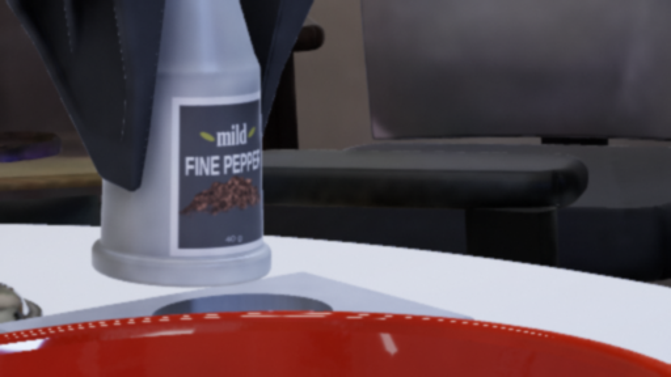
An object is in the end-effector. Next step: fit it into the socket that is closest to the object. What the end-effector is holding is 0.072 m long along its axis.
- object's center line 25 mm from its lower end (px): (183, 172)
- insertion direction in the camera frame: [0.03, 0.99, 0.17]
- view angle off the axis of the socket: 77.2°
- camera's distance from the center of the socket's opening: 57.1 cm
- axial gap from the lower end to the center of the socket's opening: 14.7 mm
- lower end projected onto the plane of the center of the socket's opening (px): (183, 325)
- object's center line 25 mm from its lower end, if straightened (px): (176, 172)
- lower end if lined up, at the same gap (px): (240, 258)

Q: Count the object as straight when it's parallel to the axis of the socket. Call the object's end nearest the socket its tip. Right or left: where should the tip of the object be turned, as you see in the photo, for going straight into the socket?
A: right

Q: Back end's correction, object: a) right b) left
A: b

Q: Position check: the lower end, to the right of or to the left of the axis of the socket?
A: left

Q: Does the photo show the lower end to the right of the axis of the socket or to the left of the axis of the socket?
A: left

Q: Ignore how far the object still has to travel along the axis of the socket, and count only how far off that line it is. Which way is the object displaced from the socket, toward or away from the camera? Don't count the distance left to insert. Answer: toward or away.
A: toward

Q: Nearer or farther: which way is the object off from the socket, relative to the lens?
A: Nearer
